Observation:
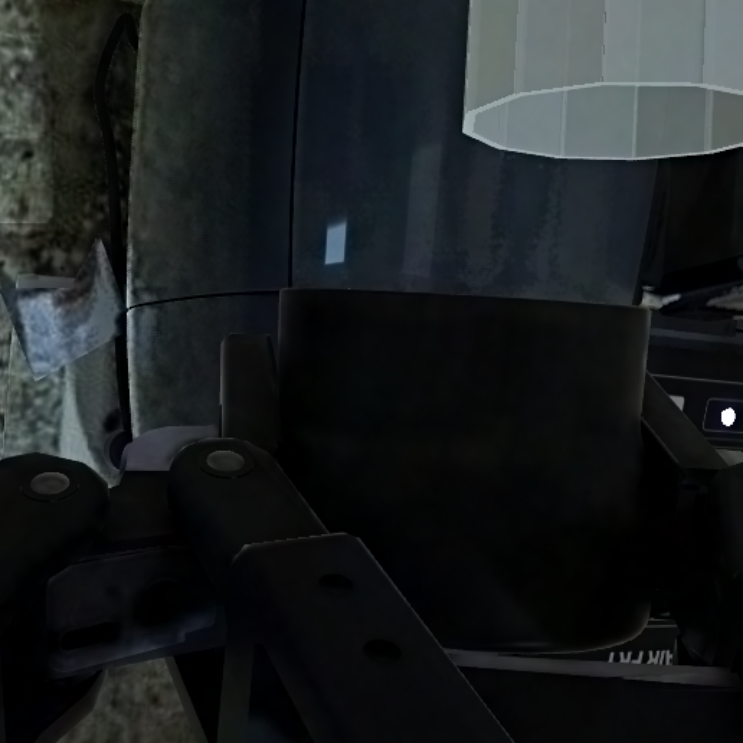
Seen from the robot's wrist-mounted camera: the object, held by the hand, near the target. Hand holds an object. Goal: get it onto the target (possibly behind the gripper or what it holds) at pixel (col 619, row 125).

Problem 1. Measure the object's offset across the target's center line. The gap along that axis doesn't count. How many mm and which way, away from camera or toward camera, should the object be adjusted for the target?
6.9 mm away from the camera.
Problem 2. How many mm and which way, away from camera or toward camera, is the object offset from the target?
6.9 mm toward the camera.
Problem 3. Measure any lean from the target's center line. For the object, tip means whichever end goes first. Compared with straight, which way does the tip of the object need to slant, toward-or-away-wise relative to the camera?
Away from the camera
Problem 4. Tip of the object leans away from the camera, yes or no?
No
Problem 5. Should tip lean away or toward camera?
away
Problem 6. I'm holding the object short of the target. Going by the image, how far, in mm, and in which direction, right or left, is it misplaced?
19.1 mm, left
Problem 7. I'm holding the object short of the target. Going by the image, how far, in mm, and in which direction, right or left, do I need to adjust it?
19.1 mm, right
